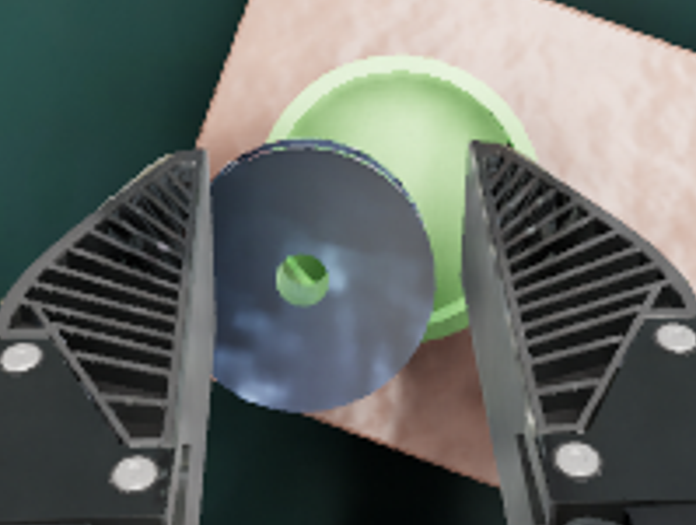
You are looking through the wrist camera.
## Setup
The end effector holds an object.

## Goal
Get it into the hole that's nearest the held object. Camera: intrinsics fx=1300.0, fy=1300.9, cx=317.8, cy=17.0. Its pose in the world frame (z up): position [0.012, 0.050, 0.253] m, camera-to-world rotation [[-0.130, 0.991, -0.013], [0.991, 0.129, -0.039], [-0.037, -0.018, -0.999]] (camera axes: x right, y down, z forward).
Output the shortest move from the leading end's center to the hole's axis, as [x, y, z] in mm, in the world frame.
[-11.0, 14.0, 0.0]
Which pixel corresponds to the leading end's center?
(305, 260)
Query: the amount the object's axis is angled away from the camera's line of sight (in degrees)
12
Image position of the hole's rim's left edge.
(270, 198)
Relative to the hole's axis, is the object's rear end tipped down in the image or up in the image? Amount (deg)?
2° down
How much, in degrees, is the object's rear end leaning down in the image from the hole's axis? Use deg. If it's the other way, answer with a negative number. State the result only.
2
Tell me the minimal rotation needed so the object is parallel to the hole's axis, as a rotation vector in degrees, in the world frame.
[1, -2, 0]
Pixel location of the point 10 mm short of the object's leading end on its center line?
(303, 274)
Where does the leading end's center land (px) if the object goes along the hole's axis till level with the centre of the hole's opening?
(307, 252)
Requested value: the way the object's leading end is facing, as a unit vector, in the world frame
[-0.03, -0.02, -1.00]
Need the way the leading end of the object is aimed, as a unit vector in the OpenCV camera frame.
[0.02, -0.02, 1.00]
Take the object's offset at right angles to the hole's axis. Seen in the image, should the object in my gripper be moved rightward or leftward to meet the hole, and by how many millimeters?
Rightward, 15 mm
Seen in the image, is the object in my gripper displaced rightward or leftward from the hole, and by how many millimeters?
Leftward, 15 mm
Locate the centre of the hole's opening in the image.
(398, 199)
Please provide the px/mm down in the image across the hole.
5.9
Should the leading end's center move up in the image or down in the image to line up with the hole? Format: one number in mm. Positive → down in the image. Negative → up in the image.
-9
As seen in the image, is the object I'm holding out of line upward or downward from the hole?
downward
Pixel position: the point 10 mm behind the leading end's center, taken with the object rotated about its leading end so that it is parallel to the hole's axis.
(302, 271)
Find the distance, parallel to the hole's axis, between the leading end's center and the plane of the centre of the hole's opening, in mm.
Hard to tell when looking along the axis: probably 0 to 22 mm. A look from the side would settle it.
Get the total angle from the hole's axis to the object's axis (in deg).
2
